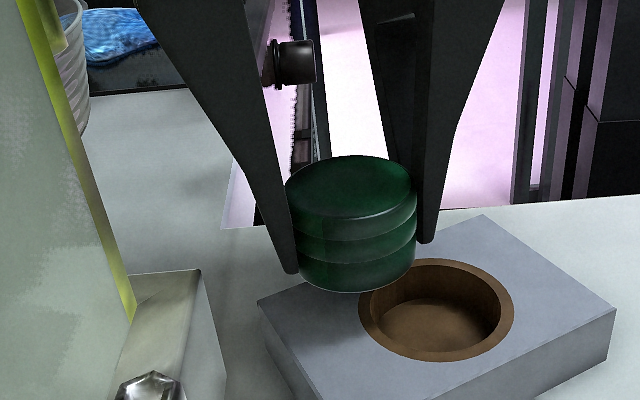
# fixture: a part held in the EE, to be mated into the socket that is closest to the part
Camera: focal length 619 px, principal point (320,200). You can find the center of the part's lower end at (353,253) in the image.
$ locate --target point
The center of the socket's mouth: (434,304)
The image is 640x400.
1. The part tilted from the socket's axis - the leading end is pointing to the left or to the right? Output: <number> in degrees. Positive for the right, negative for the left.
0
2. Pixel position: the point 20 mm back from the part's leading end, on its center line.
(348,191)
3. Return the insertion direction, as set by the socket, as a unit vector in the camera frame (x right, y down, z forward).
[0.09, 0.85, 0.52]
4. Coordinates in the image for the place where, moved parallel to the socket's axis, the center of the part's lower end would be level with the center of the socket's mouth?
(356,293)
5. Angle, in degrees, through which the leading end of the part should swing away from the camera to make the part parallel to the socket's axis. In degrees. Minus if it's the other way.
1
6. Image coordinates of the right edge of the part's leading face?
(416,252)
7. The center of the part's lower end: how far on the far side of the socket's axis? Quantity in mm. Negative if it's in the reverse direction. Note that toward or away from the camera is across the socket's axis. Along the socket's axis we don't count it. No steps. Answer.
5.6
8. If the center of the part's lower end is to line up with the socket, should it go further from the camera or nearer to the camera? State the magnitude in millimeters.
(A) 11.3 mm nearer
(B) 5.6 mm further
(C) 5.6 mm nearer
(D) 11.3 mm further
C
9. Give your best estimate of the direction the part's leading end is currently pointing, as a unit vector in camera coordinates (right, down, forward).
[0.09, 0.85, 0.52]
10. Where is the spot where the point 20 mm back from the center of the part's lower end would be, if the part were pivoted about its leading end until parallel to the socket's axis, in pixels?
(348,192)
